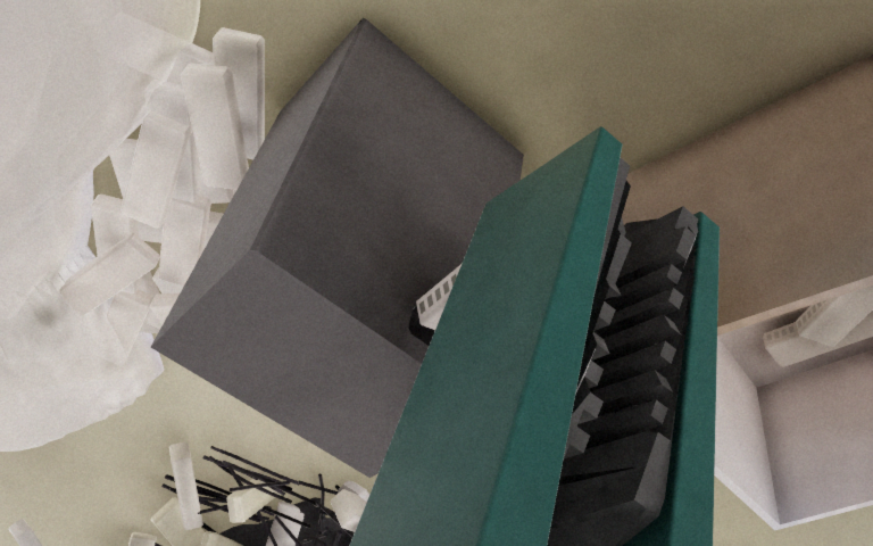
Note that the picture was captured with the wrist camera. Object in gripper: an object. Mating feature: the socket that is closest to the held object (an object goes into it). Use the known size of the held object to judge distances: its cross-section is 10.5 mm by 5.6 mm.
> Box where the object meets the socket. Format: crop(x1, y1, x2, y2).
crop(390, 240, 530, 380)
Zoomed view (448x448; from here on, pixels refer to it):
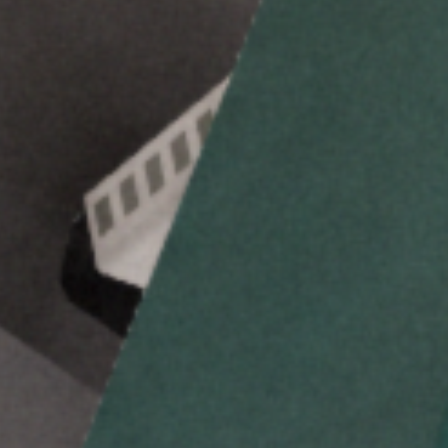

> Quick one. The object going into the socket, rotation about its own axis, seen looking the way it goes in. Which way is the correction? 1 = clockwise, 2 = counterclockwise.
1

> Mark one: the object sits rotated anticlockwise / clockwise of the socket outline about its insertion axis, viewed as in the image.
anticlockwise

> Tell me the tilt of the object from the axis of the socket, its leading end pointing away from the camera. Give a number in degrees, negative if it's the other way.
-5

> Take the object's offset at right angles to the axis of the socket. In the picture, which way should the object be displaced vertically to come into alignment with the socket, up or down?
Down

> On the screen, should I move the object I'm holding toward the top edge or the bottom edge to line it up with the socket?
bottom

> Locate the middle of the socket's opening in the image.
(147, 303)

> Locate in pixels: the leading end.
(154, 262)

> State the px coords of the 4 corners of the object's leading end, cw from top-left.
(72, 192), (215, 248), (233, 331), (88, 277)

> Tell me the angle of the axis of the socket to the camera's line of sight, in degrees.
51

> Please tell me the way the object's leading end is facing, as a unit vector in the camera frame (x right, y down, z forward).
[-0.65, 0.55, 0.52]

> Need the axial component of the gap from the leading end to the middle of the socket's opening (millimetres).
1.5

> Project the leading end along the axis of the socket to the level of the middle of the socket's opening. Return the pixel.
(135, 275)

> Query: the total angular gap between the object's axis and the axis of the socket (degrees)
6

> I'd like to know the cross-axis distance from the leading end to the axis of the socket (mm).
1.7
